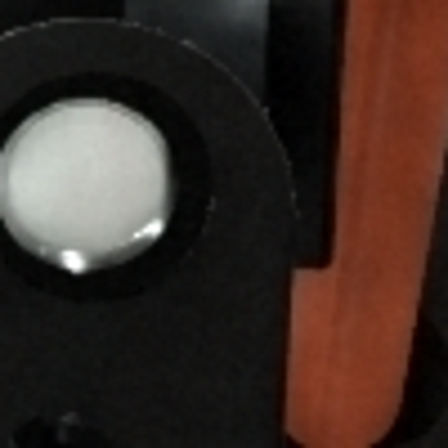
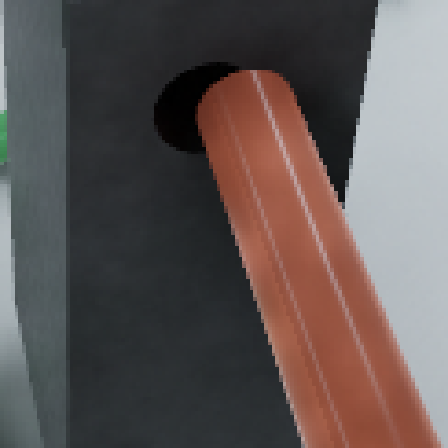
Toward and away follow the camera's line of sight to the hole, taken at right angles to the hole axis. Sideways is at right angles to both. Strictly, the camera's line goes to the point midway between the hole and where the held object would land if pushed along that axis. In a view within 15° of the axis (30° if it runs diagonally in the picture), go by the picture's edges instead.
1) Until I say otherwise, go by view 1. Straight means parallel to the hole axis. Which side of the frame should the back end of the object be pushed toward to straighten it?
Right
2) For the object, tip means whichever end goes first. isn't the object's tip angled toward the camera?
yes
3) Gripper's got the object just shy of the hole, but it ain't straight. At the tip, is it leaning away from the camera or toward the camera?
Toward
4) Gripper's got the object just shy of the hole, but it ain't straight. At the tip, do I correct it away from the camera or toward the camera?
Away
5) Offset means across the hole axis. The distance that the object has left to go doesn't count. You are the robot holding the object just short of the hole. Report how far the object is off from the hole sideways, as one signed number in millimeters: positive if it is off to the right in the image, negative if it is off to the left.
-2 mm
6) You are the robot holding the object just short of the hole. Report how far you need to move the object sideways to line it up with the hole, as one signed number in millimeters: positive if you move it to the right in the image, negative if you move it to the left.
+2 mm
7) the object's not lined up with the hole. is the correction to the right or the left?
to the right
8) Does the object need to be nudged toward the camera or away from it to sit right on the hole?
Away from it
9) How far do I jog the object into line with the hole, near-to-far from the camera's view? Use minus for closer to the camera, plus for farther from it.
+2 mm
